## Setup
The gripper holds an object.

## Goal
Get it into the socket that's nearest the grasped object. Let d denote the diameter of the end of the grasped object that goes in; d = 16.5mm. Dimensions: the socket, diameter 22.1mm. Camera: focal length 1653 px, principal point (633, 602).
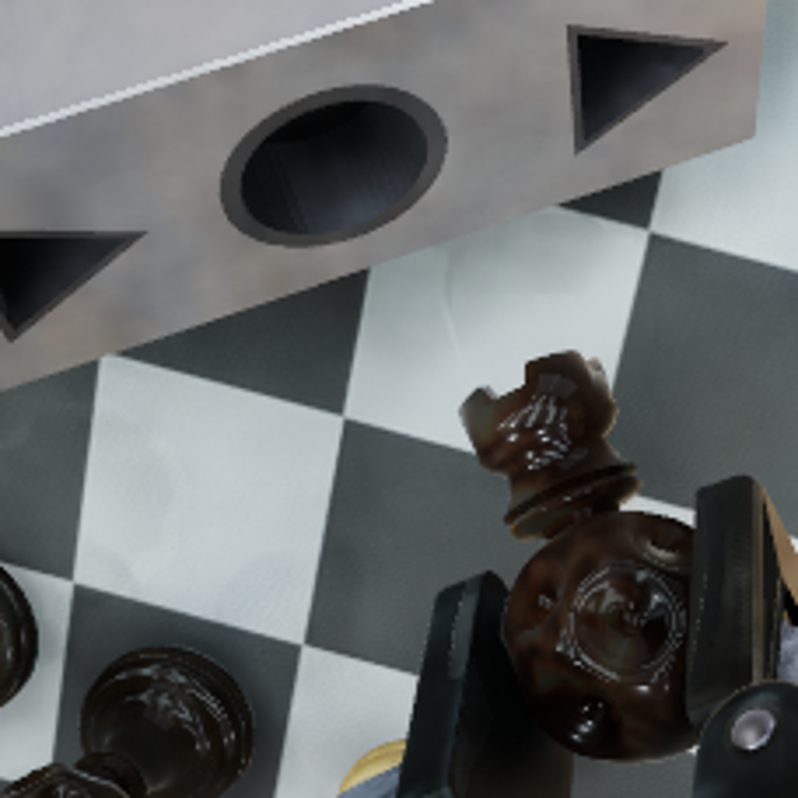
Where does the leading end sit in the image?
(527, 382)

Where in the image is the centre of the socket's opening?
(335, 171)

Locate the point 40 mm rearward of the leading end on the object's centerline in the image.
(665, 722)

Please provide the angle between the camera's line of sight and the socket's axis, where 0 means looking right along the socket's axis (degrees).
52 deg

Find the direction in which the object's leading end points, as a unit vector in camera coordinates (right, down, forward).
[-0.37, -0.92, 0.15]

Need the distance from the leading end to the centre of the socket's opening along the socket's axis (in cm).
3.3 cm

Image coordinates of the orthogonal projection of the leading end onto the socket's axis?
(429, 408)

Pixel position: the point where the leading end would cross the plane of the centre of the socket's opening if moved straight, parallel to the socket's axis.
(428, 149)

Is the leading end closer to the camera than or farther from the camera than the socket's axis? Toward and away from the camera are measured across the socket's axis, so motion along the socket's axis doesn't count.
farther

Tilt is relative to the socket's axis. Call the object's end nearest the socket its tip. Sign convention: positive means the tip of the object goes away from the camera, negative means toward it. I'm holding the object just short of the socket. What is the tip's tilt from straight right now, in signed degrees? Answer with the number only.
-12

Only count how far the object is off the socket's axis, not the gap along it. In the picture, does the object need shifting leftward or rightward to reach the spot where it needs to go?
It needs shifting leftward.

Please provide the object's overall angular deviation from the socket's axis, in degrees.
12 deg
